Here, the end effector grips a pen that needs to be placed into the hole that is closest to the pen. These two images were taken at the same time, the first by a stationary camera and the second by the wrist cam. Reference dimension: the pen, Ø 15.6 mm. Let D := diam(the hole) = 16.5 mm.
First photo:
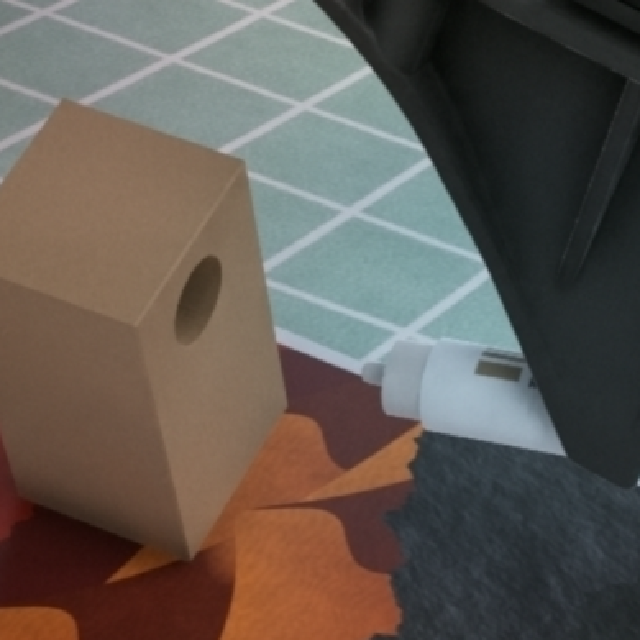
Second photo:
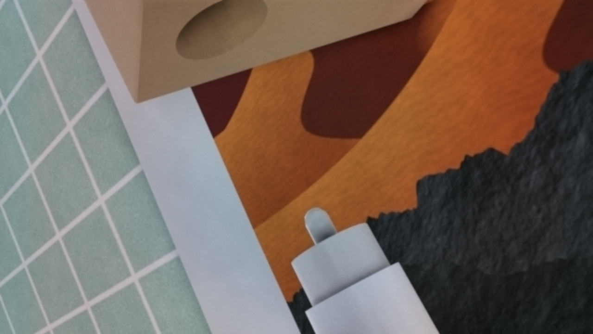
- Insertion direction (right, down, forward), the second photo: [-0.47, -0.87, 0.15]
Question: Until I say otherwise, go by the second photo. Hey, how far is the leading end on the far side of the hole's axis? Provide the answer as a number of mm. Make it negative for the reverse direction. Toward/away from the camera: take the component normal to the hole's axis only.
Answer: 1.8
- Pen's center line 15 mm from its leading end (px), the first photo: (445, 385)
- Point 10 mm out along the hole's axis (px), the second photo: (250, 81)
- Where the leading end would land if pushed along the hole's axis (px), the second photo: (219, 37)
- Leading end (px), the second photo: (311, 209)
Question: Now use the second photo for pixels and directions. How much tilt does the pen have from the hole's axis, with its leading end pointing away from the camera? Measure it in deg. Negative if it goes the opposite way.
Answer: 9
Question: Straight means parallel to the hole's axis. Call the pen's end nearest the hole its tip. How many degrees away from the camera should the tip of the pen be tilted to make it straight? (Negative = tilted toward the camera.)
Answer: -9°
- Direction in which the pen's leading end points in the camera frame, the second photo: [-0.45, -0.84, 0.30]
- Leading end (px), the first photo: (361, 370)
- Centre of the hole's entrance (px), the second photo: (222, 29)
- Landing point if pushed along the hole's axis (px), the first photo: (192, 309)
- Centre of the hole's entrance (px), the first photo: (198, 300)
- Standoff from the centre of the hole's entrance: 32.5 mm
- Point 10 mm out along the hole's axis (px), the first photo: (249, 319)
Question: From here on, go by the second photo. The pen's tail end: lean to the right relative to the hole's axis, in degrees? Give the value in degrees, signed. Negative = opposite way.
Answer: 0
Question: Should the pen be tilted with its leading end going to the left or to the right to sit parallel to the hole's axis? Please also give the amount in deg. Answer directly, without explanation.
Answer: 0°
